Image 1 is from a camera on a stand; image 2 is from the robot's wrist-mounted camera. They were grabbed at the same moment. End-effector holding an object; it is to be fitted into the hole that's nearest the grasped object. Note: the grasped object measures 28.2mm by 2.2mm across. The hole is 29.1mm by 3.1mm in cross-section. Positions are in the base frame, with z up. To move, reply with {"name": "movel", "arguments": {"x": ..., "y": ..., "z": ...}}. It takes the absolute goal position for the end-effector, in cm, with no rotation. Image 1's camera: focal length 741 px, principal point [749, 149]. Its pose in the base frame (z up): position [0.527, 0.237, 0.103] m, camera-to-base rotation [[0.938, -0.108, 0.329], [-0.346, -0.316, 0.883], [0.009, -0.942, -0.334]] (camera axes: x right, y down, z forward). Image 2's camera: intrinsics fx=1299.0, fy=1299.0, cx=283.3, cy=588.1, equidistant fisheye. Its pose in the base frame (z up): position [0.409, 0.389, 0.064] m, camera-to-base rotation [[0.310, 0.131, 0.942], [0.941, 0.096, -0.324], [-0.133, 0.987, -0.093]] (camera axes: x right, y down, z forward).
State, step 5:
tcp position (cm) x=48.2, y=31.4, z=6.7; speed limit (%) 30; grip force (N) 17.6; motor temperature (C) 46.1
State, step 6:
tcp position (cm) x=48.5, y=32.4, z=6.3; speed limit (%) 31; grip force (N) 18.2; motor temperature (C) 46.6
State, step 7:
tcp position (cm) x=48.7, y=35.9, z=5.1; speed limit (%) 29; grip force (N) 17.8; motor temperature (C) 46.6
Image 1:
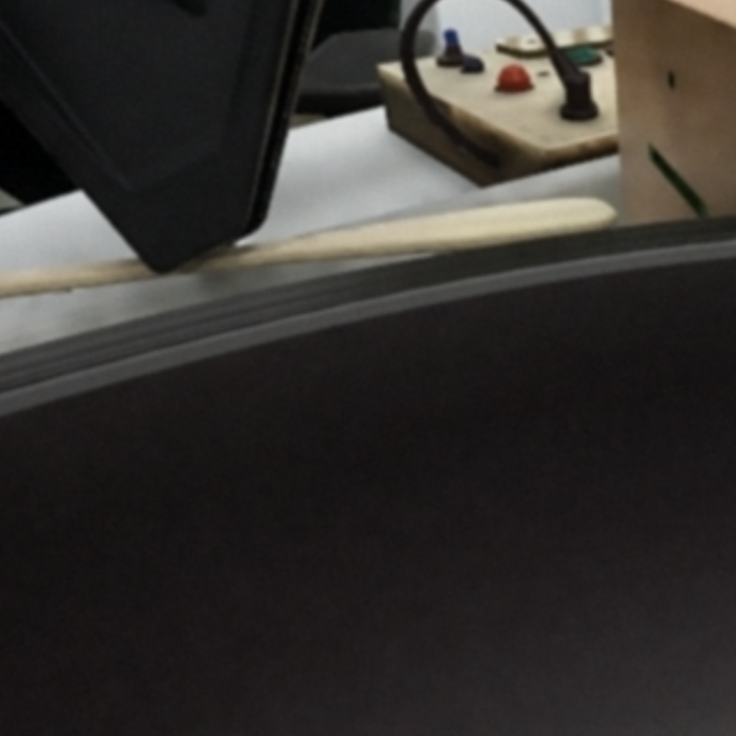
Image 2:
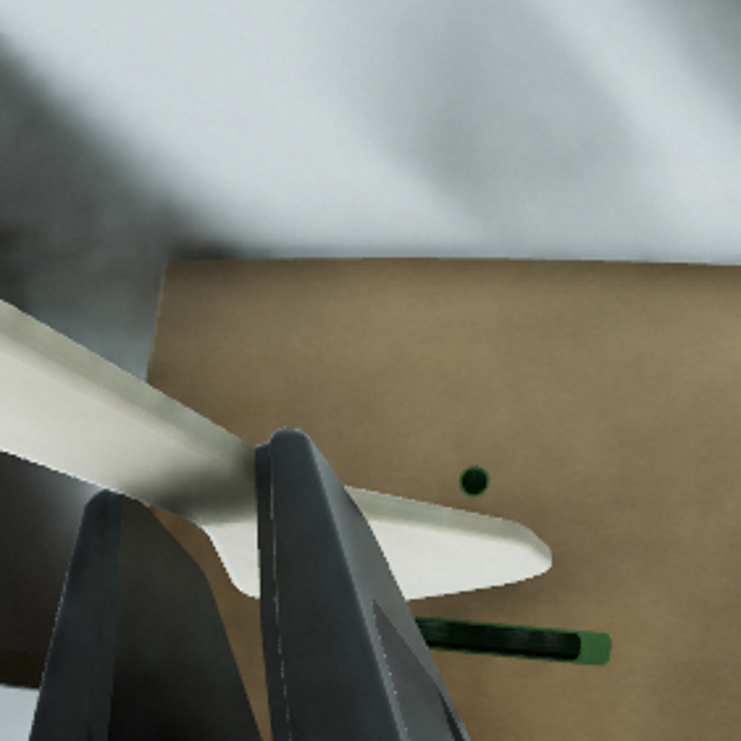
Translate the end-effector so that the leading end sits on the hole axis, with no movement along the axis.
{"name": "movel", "arguments": {"x": 48.7, "y": 35.9, "z": 5.5}}
